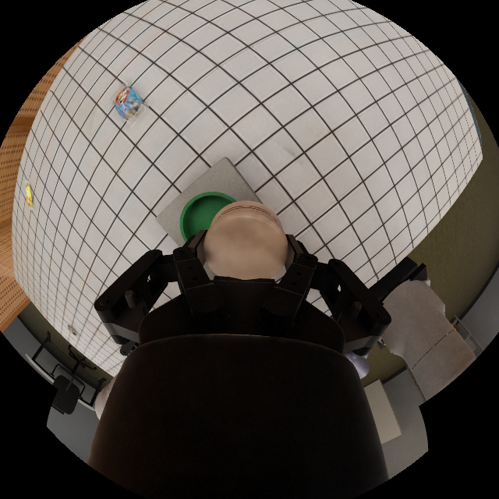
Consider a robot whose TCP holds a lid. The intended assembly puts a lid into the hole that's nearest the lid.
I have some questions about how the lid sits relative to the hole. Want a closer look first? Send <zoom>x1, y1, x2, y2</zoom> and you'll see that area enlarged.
<zoom>100, 120, 310, 330</zoom>
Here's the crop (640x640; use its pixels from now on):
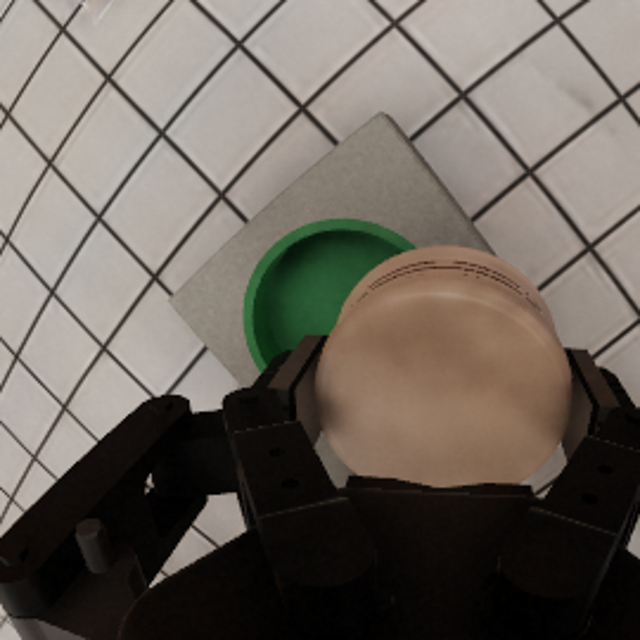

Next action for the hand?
Swing the lid's tail end 6 deg toward the viewer, pivoting on its leading end. Move the lid 33.1 mm to the left and 11.6 mm away from the viewer. Then slide it straight in.

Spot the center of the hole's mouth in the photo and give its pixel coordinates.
[343, 325]

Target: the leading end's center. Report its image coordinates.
[445, 353]

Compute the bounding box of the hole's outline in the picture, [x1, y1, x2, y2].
[252, 229, 439, 411]

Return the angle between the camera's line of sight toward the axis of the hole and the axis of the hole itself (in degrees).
21

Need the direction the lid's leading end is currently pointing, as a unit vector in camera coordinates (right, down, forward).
[0.01, -0.52, 0.85]

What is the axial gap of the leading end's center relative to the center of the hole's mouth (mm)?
30.2

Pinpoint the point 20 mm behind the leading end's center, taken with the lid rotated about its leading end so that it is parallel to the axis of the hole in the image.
[445, 380]

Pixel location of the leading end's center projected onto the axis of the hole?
[326, 357]

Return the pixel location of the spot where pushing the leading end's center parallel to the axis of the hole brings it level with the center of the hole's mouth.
[445, 321]
